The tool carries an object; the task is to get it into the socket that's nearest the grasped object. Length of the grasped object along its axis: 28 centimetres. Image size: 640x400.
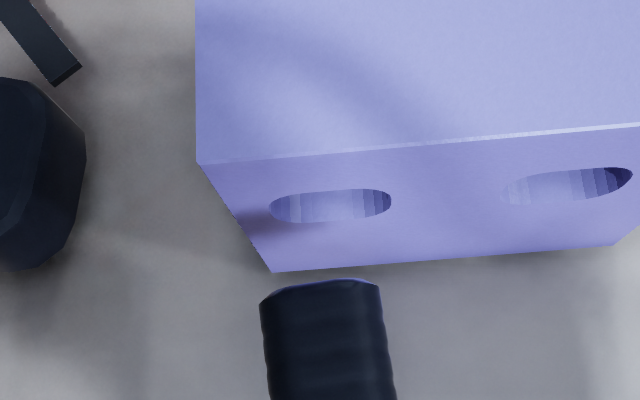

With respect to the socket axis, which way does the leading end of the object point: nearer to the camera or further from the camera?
further
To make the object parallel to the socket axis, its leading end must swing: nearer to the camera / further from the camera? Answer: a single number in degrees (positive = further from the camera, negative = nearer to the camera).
-4.2
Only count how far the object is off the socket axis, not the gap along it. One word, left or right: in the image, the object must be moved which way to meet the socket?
right
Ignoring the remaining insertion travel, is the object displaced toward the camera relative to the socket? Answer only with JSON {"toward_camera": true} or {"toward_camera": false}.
{"toward_camera": false}
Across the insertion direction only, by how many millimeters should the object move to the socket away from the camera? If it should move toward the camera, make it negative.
-3 mm
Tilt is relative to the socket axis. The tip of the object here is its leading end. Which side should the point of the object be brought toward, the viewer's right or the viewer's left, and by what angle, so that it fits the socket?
The viewer's right, 4.6°
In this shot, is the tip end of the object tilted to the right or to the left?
It's tilted to the left.
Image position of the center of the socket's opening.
[330, 206]
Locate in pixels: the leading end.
[318, 292]
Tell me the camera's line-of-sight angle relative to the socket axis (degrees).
72.2
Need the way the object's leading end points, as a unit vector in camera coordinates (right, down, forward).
[-0.14, -0.91, 0.38]
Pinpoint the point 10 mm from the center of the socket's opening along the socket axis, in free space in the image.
[333, 246]
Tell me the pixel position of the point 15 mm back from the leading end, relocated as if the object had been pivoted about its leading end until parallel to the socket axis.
[322, 355]
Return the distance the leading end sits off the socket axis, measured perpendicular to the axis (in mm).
5
